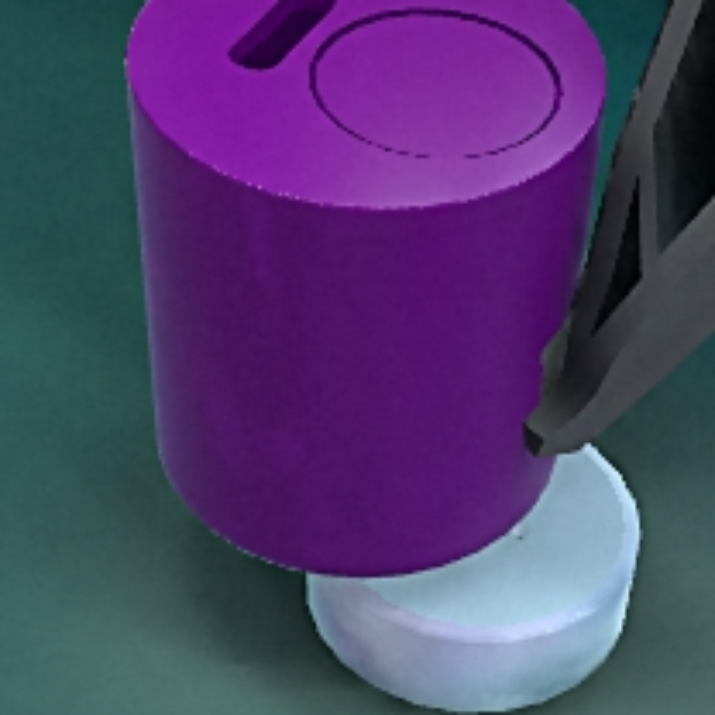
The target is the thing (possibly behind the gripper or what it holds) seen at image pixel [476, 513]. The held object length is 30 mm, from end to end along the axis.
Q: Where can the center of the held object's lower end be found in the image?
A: [359, 430]
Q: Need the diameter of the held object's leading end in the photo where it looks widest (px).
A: 400 px
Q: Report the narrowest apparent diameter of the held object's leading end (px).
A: 282 px
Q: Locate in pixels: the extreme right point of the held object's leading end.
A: [558, 445]
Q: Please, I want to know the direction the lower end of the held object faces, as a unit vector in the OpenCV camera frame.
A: [-0.10, 0.65, 0.75]
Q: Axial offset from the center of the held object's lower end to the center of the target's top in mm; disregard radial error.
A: 3.1 mm
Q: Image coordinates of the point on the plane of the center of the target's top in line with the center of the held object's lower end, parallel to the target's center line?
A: [358, 462]
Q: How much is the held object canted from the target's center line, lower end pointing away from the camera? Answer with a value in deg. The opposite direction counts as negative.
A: 1
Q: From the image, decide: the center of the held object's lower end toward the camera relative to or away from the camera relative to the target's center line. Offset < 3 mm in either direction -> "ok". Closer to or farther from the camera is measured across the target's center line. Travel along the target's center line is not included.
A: Away
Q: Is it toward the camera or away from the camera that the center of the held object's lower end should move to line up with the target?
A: Toward
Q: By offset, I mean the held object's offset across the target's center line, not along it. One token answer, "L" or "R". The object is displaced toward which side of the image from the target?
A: L
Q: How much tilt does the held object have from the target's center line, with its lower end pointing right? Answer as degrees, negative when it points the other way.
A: 1
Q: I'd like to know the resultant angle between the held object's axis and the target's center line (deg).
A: 2°
